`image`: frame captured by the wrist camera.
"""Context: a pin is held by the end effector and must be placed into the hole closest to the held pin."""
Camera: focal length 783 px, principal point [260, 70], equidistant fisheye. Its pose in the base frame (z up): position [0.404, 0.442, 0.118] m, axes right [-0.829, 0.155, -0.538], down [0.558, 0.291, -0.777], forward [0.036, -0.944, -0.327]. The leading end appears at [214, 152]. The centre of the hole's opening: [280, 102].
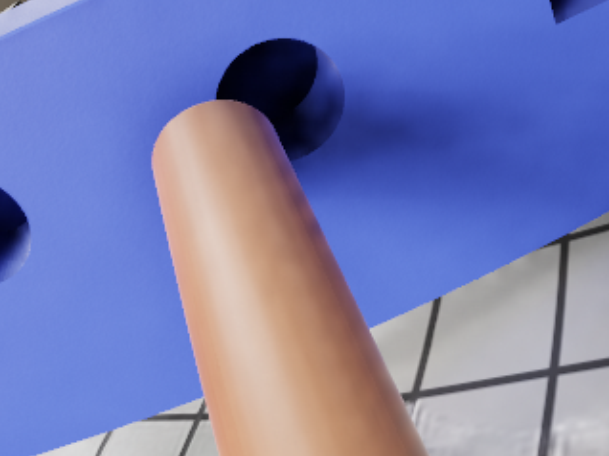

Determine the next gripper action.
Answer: Tilt the pin's tail end 12° to the near side, pivoting on its leading end. Shift the pin 16.7 mm right. Then slide it straight in.
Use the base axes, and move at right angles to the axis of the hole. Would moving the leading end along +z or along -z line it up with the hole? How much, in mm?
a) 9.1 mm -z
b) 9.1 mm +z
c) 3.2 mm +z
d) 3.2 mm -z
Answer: d
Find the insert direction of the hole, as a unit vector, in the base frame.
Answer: [0.00, -1.00, 0.00]
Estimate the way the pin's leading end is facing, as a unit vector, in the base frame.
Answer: [-0.03, -0.98, 0.21]
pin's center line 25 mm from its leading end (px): [241, 230]
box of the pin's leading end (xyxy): [151, 97, 276, 204]
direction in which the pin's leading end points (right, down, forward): [-0.23, -0.46, 0.86]
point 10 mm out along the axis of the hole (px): [289, 118]
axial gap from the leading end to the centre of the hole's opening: 11.0 mm
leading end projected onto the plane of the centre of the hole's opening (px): [209, 133]
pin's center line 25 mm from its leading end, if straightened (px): [229, 208]
